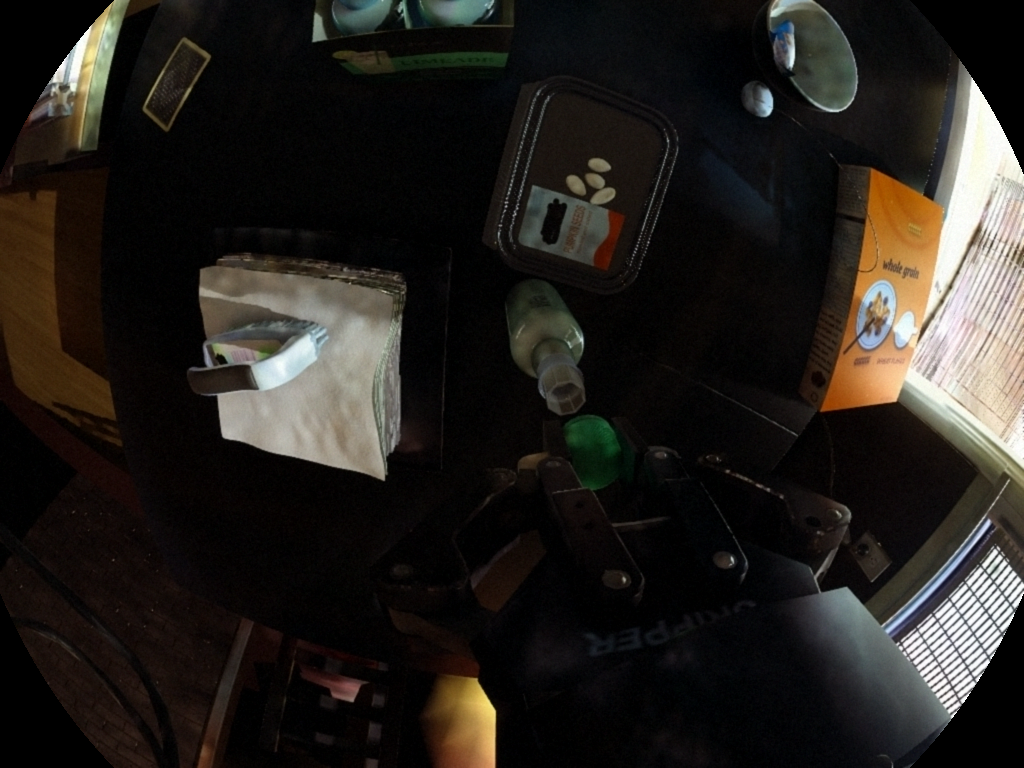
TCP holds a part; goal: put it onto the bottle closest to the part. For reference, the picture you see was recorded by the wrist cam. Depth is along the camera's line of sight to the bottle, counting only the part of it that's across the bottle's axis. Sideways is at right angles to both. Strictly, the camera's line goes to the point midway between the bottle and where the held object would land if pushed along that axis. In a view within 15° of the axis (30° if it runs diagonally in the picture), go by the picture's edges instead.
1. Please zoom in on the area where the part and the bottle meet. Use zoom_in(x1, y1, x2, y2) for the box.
zoom_in(540, 340, 700, 500)
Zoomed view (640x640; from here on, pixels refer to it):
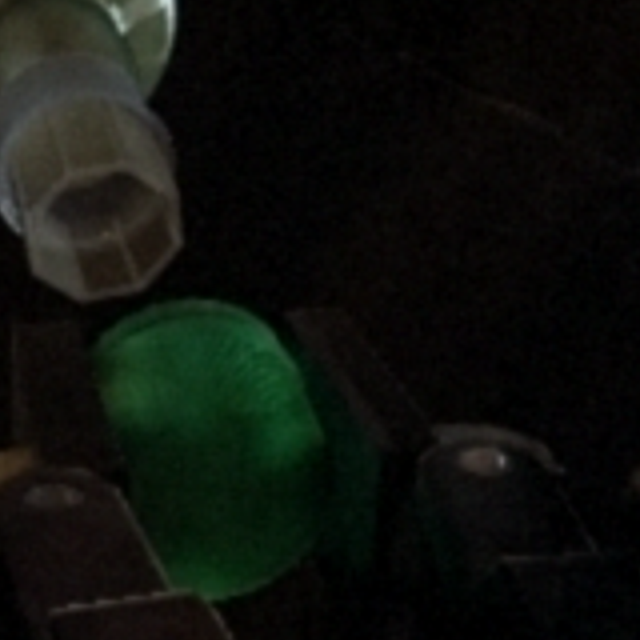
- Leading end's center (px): (180, 395)
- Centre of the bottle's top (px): (105, 232)
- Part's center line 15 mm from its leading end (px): (206, 476)
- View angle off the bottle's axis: 32.9°
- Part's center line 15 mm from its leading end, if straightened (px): (210, 482)
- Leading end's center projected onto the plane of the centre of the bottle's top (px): (133, 264)
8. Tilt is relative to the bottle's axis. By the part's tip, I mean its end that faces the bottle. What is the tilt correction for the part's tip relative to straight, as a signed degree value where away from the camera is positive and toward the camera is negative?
-3.4°
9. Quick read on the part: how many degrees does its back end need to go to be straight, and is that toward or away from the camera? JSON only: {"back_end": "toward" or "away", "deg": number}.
{"back_end": "away", "deg": 3.4}
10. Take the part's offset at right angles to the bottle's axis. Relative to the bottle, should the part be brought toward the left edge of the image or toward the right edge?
It should be brought toward the left edge.
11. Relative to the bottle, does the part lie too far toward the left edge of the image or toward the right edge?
It lies too far toward the right edge.
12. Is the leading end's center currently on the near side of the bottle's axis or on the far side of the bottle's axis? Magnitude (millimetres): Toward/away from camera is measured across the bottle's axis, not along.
Far side, 5.9 mm
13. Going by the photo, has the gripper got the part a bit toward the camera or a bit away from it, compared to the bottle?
A bit away from the camera, 5.9 mm.
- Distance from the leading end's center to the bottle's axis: 6.3 mm
